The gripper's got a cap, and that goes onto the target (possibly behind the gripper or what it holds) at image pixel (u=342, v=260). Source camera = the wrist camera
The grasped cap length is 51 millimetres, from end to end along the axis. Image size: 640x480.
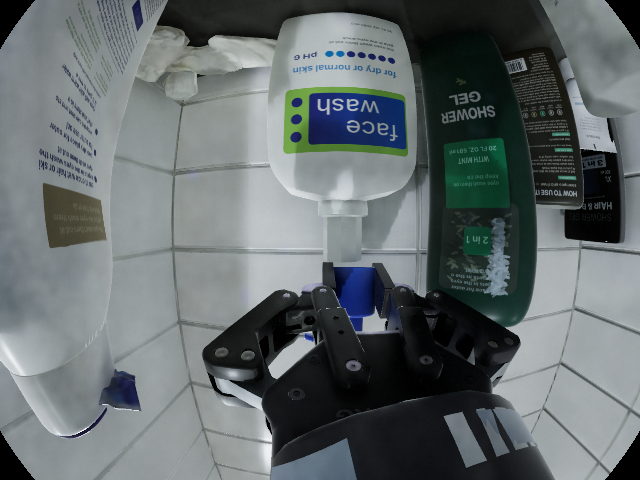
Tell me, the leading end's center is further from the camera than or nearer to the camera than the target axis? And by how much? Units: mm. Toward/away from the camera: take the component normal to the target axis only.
Can't tell exactly from this view: somewhere between 7.0 mm nearer and 15.0 mm further. A closer look or another angle would help.
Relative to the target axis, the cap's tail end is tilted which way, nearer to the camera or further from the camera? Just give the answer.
Nearer
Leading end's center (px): (353,267)
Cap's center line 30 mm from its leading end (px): (352,312)
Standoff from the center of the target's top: 4.8 mm
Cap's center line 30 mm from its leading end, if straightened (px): (352,310)
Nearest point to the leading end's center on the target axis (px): (342,267)
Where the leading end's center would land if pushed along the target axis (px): (353,260)
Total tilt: 10°
